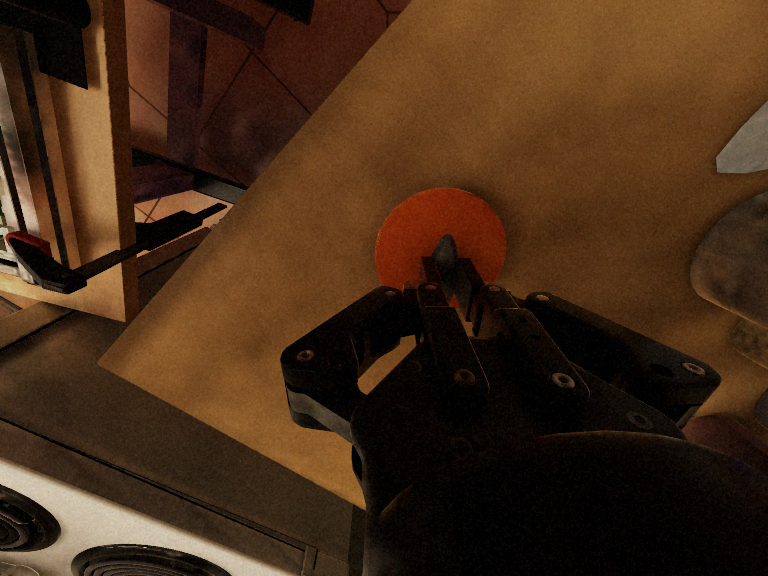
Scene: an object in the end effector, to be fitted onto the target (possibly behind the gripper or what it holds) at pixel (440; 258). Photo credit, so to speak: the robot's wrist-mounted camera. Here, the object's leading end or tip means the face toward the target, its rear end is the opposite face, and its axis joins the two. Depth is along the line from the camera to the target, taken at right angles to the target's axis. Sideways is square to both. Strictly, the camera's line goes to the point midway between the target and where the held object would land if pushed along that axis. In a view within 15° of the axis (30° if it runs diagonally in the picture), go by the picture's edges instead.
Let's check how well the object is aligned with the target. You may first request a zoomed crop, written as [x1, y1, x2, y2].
[310, 150, 550, 390]
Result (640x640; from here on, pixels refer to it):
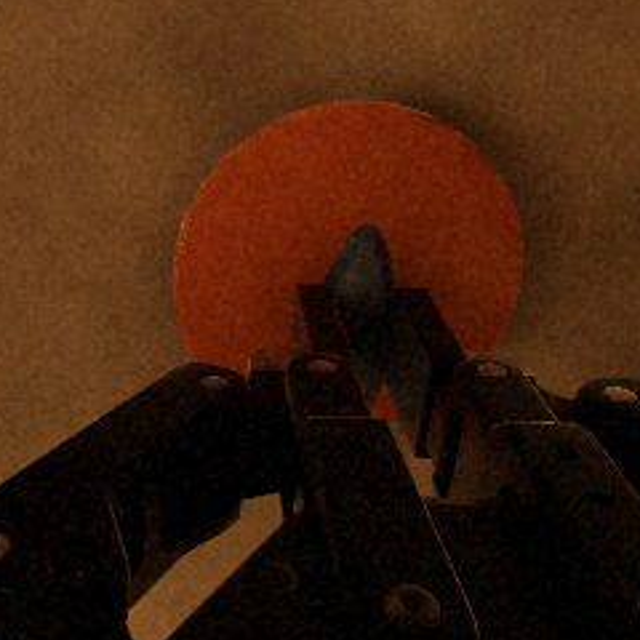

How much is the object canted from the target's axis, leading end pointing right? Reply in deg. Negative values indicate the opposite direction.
0

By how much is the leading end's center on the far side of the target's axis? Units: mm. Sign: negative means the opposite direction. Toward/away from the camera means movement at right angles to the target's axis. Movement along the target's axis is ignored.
10.0

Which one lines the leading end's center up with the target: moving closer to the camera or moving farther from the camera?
Closer
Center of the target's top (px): (347, 288)
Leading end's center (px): (352, 332)
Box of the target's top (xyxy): [172, 105, 524, 436]
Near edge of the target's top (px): (274, 127)
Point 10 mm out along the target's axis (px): (355, 305)
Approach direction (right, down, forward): [0.01, -0.45, 0.89]
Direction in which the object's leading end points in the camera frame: [0.02, -0.43, 0.90]
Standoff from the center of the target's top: 0.9 mm
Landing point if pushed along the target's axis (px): (351, 330)
